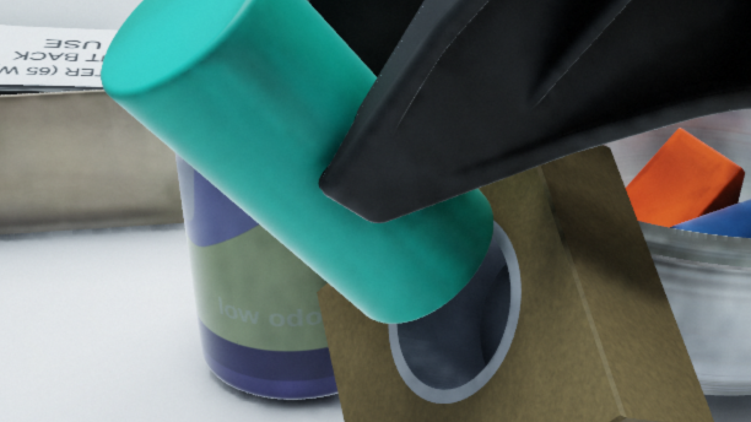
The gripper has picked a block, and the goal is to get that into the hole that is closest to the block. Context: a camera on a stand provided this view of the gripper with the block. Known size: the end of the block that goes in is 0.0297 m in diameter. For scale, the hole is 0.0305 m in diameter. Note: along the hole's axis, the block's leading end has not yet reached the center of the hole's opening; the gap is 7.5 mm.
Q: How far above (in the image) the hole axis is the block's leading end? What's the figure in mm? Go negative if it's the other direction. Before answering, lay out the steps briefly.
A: Leading end at (425, 254), hole at (451, 305)
Gap along the axis ≈ 7.5 mm
Pushed straight in, it lands at (456, 261)
Its miss has a component of 43.9 px up in the image
Scale that way ≈ 5.51 px/mm
Offset = 43.9 / 5.51 = 8.0 mm
=> 8.0

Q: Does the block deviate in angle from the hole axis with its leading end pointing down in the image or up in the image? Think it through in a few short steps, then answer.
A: Leading end at (425, 254)
50 mm back along its center line: (228, 62)
If it were straight, that would be at (159, 190)
The difference has a component of 141.0 px up in the image
At about 6.85 px/mm, that's 141.0 / 6.85 = 20.6 mm
Its rear end leans asin(20.6 / 50) = 24° that way, so its leading end points down in the image
=> down

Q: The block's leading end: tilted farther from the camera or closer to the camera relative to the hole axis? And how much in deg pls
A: farther, 3°

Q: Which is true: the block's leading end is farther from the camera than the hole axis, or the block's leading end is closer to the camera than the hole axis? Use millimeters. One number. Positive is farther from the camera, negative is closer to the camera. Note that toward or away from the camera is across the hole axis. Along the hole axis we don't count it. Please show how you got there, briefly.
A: Leading end at (425, 254), hole at (451, 305)
Gap along the axis ≈ 7.5 mm
Pushed straight in, it lands at (456, 261)
Its miss has a component of 4.3 px farther from the camera
Scale that way ≈ 3.63 px/mm
Offset = 4.3 / 3.63 = 1.2 mm
=> 1.2
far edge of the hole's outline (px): (399, 293)
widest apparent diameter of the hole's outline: 168 px
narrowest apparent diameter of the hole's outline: 110 px
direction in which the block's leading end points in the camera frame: [0.45, 0.56, 0.69]
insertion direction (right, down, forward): [0.63, 0.18, 0.75]
